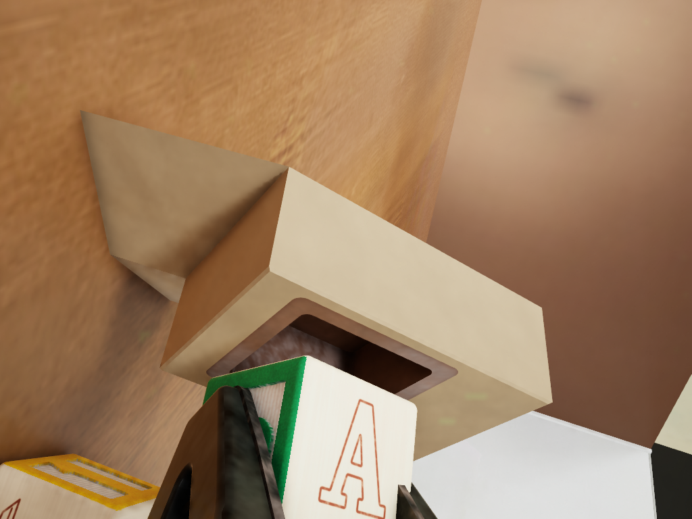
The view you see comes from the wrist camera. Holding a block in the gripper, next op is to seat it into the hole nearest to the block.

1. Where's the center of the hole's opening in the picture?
(328, 372)
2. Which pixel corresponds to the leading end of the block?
(312, 389)
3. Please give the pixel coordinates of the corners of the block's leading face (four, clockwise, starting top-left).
(205, 376), (306, 351), (421, 403), (316, 418)
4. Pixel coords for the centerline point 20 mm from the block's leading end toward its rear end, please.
(295, 495)
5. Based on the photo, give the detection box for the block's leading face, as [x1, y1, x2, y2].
[205, 351, 421, 418]
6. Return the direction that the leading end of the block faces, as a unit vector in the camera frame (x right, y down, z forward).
[0.13, -0.87, 0.47]
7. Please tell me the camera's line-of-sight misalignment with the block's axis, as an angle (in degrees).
73 degrees
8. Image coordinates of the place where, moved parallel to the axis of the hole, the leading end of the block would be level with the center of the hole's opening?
(316, 357)
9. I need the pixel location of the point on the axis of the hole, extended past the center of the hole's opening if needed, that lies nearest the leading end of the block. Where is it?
(324, 404)
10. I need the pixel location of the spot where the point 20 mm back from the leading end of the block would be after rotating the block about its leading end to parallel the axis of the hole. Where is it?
(299, 490)
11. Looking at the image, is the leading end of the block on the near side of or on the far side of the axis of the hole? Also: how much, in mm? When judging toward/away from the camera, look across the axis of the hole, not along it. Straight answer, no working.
near side, 5.8 mm
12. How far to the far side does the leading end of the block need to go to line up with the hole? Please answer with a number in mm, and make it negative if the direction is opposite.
5.8
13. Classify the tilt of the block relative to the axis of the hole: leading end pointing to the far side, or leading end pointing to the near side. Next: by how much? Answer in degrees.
near side, 11 degrees
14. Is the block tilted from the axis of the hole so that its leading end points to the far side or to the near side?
near side
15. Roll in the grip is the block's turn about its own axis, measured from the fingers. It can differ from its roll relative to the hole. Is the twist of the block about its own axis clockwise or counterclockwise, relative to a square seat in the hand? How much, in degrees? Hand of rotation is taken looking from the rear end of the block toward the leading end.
clockwise, 9 degrees
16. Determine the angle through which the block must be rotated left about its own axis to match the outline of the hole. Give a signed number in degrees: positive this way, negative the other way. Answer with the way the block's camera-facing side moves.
11
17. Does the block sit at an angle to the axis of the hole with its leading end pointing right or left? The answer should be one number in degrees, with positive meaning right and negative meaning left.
2
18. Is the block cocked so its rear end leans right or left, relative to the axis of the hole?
left
